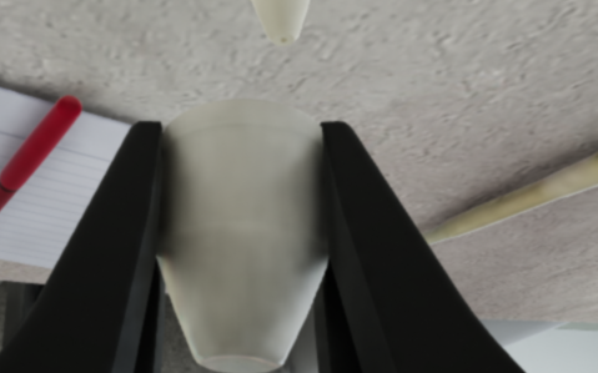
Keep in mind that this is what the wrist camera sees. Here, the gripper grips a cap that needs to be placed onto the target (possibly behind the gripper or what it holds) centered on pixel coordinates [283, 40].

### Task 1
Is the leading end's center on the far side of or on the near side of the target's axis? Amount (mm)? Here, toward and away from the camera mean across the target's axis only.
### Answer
Near side, 2 mm

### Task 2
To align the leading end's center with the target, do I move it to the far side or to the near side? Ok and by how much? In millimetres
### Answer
Far side, 2 mm

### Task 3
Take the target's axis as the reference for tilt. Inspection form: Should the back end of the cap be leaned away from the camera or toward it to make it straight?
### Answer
The back end should be leaned 3° away from the camera.

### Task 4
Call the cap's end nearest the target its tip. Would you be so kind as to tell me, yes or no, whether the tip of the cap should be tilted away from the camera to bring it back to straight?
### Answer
No

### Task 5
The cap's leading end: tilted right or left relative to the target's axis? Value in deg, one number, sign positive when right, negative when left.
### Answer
4

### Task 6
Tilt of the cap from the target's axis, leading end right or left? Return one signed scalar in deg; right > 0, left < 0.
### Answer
4

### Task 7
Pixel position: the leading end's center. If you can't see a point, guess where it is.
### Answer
[244, 143]

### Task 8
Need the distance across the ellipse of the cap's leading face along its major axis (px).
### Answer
166 px

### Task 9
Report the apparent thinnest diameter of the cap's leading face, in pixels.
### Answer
84 px

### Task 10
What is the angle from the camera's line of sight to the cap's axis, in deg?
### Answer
60°

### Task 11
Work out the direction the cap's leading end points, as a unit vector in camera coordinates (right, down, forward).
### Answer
[0.05, -0.85, 0.52]

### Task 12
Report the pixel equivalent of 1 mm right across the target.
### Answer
7.8

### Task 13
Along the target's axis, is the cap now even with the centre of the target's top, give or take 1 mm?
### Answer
No

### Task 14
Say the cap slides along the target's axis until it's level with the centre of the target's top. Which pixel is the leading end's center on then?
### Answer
[237, 34]
